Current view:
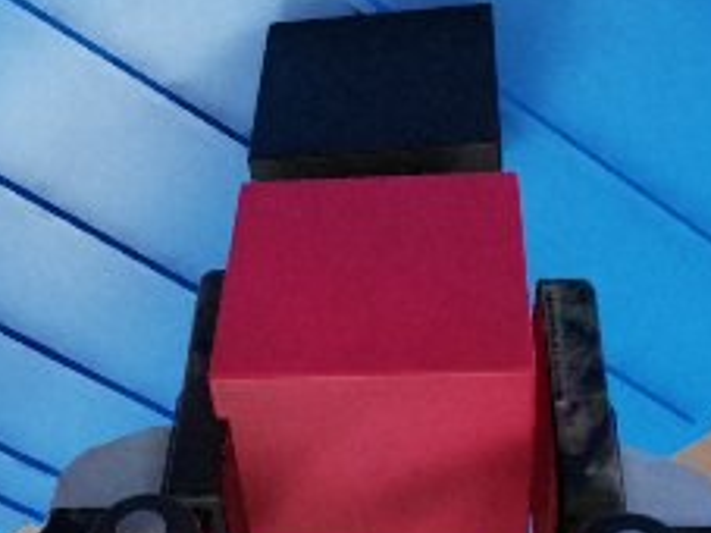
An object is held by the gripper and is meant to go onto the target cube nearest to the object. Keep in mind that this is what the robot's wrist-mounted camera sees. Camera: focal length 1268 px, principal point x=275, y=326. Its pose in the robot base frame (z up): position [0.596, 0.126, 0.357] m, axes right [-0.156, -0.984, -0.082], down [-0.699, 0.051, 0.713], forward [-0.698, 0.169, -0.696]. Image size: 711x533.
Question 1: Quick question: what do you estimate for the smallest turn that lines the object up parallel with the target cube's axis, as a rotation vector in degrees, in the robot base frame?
[0, -2, 0]
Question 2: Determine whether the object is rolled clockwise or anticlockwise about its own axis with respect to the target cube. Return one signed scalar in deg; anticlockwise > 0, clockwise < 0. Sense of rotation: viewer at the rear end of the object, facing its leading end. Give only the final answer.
-2.3
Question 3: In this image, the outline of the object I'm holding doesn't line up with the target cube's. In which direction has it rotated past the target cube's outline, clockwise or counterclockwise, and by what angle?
Clockwise, 2.3°.
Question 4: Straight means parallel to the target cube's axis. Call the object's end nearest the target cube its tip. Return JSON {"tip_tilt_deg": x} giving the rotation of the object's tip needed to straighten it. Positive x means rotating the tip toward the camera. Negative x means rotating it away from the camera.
{"tip_tilt_deg": 2.1}
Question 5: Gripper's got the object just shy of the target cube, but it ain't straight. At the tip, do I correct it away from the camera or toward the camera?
Toward
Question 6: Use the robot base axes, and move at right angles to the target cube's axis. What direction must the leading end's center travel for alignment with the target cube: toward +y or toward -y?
+y
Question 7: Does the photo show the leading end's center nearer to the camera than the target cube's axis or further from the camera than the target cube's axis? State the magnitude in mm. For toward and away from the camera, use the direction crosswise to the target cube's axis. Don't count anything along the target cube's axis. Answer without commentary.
nearer, 6.0 mm
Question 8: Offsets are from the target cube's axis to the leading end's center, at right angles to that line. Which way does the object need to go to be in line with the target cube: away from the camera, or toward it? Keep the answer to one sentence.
It needs to go away from the camera.
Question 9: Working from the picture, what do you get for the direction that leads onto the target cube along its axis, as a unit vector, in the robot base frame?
[0.00, 0.00, -1.00]
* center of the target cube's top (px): x=384, y=245
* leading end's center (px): x=384, y=279
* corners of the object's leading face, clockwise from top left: x=240, y=180, x=518, y=169, x=514, y=368, x=271, y=373
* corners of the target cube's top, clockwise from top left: x=244, y=158, x=502, y=139, x=510, y=324, x=283, y=335
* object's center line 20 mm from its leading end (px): x=381, y=385
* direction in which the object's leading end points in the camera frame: [0.08, -0.69, 0.72]
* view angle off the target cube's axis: 41.9°
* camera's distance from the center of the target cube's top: 18.7 cm
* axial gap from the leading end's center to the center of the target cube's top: 13.5 mm
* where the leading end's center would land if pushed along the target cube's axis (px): x=386, y=214
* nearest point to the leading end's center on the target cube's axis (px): x=381, y=310
